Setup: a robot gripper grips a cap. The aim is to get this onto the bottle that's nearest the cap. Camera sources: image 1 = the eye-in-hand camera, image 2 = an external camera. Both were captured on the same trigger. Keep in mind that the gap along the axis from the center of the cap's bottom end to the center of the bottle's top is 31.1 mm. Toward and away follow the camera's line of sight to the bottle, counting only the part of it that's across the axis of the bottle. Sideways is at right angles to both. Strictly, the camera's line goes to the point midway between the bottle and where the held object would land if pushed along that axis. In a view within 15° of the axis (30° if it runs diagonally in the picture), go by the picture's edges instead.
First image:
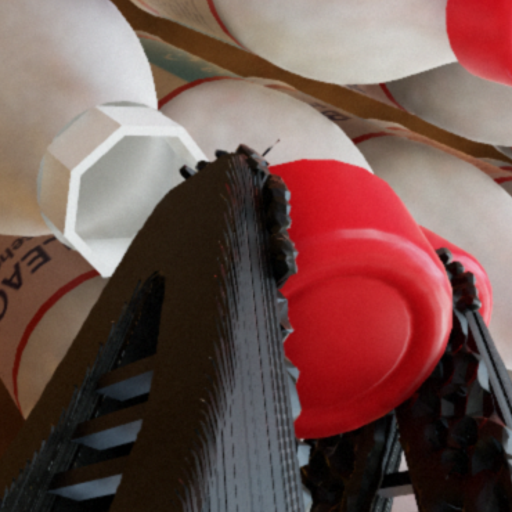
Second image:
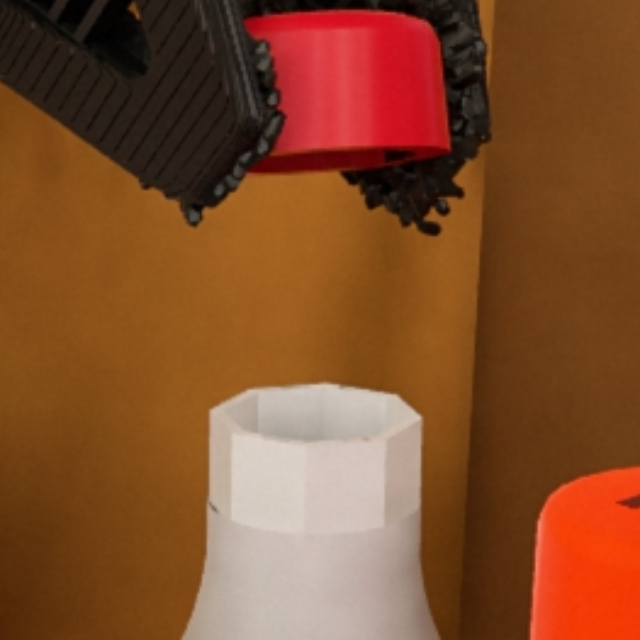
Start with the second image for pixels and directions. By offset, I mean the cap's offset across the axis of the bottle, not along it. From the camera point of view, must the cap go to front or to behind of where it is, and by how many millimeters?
To behind, 6.3 mm
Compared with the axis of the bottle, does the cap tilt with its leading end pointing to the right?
yes
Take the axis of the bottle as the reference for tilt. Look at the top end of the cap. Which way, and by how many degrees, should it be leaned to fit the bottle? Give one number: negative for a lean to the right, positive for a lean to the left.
-5.5°
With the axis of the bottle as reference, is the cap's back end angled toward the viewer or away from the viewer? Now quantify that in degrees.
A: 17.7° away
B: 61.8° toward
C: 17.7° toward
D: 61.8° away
A
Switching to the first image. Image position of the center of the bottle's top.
(143, 201)
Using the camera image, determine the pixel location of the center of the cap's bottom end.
(295, 267)
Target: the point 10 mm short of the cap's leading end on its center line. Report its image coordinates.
(321, 320)
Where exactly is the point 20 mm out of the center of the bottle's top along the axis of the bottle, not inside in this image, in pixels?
(206, 254)
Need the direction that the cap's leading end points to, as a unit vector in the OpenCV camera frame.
[-0.24, -0.49, 0.84]
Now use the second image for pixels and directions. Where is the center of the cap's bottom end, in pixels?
(317, 161)
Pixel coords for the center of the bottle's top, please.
(316, 413)
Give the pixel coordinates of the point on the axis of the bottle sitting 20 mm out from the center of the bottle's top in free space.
(320, 245)
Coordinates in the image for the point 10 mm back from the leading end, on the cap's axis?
(310, 71)
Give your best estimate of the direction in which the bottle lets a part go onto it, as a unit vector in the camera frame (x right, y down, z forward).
[-0.05, 0.97, 0.24]
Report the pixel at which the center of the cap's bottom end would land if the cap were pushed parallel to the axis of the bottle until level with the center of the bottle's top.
(312, 430)
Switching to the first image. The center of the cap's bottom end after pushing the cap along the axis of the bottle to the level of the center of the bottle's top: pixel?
(182, 184)
